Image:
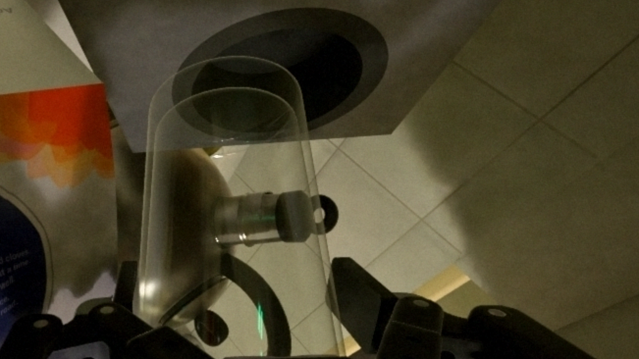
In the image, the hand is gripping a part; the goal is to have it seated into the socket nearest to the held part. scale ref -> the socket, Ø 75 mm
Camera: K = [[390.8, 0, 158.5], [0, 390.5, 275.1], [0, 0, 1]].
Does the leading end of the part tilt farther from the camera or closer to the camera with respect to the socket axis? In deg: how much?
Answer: farther, 1 degree
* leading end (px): (222, 104)
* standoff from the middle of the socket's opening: 6.4 mm
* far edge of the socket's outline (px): (269, 131)

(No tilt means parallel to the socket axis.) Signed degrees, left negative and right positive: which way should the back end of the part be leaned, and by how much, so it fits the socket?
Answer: -2°

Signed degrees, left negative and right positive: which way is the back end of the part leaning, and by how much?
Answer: +2°
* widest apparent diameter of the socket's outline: 174 px
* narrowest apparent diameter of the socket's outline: 98 px
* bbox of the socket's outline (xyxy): [191, 28, 362, 132]
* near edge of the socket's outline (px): (276, 30)
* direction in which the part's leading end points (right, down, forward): [-0.02, -0.98, 0.17]
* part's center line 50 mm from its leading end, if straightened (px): (224, 207)
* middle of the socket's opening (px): (272, 91)

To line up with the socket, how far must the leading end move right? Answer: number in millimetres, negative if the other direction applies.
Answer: 22.8

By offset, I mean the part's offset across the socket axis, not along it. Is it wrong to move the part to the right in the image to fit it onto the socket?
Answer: No
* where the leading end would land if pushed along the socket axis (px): (222, 91)
